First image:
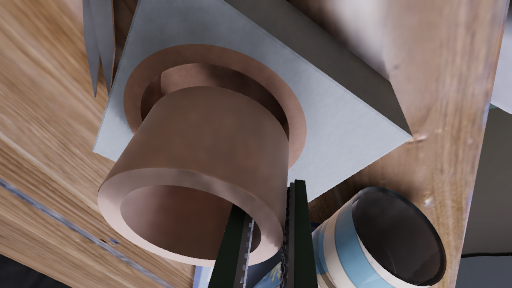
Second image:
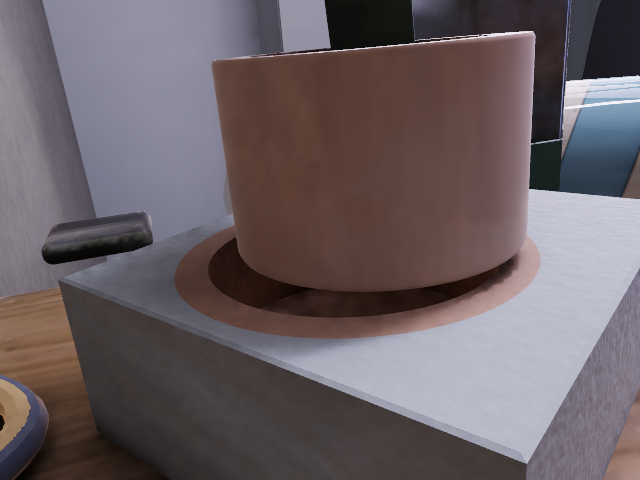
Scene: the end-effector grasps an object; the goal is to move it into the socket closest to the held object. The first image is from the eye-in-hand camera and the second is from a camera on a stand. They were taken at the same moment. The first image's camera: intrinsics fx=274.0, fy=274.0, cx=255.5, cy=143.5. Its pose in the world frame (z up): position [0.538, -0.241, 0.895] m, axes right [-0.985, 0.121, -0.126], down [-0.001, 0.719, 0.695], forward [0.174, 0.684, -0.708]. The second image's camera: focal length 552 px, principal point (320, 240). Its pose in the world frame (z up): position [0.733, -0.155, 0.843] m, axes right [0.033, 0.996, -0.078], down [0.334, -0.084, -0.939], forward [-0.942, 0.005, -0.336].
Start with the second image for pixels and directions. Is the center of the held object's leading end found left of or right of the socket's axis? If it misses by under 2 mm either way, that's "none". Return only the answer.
Right
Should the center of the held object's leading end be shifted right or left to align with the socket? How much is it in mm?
7.4 mm left
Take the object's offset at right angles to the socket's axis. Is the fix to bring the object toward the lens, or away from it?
Toward the lens, 1.7 mm.
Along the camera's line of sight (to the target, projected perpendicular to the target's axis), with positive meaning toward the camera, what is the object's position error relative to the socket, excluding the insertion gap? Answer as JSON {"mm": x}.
{"mm": -1.7}
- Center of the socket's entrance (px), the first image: (214, 131)
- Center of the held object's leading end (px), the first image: (217, 146)
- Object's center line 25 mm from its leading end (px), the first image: (206, 182)
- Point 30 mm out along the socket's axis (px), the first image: (199, 174)
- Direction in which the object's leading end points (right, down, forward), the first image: [0.13, -0.69, 0.71]
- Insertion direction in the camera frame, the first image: [0.13, -0.70, 0.71]
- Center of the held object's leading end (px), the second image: (378, 232)
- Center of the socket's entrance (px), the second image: (352, 249)
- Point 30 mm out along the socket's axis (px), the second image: (346, 144)
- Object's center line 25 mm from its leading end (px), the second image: (373, 144)
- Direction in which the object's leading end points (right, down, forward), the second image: [0.09, 0.94, 0.33]
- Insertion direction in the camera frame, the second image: [0.08, 0.94, 0.34]
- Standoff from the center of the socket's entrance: 4.2 mm
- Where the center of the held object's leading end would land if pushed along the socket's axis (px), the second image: (378, 246)
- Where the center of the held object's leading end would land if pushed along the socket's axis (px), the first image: (219, 141)
